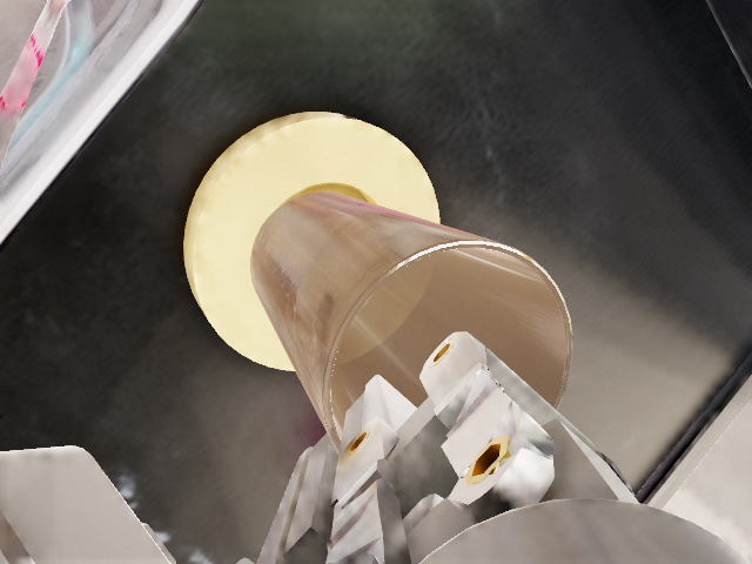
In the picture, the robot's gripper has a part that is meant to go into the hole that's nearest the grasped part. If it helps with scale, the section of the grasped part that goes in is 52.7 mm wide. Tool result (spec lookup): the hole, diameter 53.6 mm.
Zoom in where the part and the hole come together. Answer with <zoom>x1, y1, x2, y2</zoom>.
<zoom>170, 70, 590, 490</zoom>
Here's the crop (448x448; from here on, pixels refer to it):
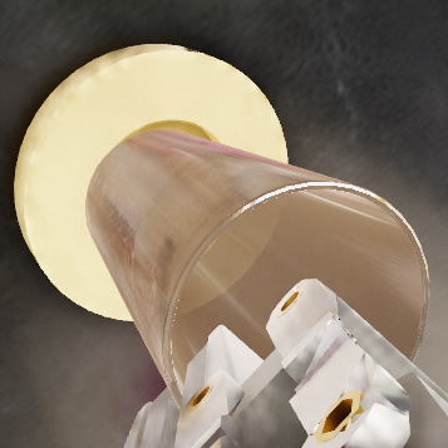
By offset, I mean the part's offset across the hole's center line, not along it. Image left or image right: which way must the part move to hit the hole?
Image right
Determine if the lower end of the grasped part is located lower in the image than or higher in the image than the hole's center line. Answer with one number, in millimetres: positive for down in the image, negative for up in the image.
+0.7
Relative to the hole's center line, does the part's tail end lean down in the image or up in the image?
Up
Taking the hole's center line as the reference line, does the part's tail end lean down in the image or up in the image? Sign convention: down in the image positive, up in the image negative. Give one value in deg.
-5
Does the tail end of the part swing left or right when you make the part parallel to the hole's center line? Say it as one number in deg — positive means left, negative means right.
-5
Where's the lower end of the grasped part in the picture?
[157, 202]
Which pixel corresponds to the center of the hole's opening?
[166, 194]
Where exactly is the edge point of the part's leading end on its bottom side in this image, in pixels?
[161, 270]
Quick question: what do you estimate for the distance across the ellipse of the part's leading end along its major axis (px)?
146
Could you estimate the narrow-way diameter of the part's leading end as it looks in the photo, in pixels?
135
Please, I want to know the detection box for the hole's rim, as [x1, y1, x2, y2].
[93, 119, 233, 263]
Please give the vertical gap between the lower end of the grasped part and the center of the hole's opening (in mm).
4.1
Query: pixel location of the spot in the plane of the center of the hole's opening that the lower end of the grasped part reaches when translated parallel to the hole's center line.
[152, 198]
